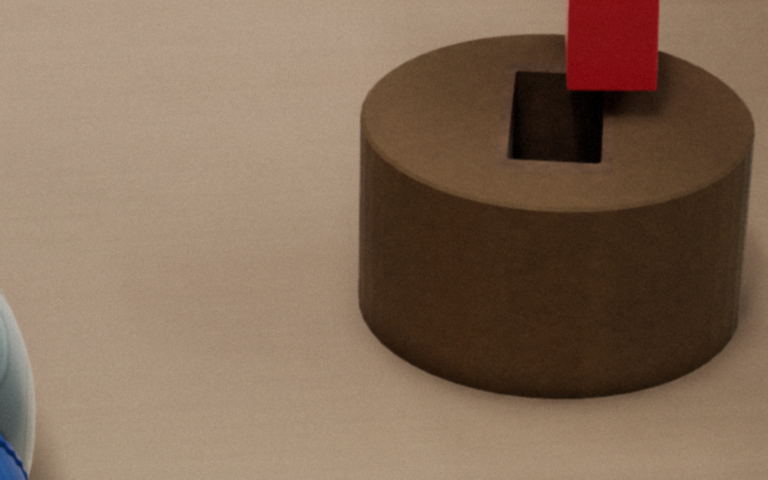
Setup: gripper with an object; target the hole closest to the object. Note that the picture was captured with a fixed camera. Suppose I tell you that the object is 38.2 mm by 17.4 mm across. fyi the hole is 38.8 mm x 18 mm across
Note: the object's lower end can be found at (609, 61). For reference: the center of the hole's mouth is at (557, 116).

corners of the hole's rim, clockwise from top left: (515, 70), (605, 75), (601, 163), (506, 159)
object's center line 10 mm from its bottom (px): (610, 13)
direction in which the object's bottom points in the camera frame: [0.00, 0.93, 0.36]
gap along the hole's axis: 4.1 mm
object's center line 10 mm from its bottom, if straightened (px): (611, 15)
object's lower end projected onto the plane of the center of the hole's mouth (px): (608, 79)
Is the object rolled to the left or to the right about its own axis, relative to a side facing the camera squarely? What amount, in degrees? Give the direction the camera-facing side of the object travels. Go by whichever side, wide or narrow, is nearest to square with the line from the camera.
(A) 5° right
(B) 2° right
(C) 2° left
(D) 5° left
B
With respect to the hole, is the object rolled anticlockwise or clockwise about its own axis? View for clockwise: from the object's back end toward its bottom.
anticlockwise
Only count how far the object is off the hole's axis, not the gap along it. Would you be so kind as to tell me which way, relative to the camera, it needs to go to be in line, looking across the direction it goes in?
Toward the camera
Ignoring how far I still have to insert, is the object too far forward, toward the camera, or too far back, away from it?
It's too far back.
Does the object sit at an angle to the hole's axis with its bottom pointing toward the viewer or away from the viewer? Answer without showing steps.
toward
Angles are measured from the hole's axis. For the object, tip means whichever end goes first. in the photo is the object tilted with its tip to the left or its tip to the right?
right
